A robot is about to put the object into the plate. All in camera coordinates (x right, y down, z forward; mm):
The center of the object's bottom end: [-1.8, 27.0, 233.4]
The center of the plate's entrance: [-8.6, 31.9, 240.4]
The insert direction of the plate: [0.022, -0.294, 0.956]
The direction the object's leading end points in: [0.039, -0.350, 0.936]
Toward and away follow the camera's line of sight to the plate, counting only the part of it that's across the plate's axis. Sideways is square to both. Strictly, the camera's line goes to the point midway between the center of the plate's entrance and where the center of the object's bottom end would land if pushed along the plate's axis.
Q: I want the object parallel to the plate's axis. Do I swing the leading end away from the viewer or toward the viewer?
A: Away

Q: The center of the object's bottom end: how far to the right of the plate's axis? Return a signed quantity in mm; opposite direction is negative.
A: 6.1

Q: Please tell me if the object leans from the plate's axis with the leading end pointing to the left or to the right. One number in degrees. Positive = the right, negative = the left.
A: 1

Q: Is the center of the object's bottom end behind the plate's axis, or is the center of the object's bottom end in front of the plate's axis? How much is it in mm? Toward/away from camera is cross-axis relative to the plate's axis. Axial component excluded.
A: 7.4 mm in front
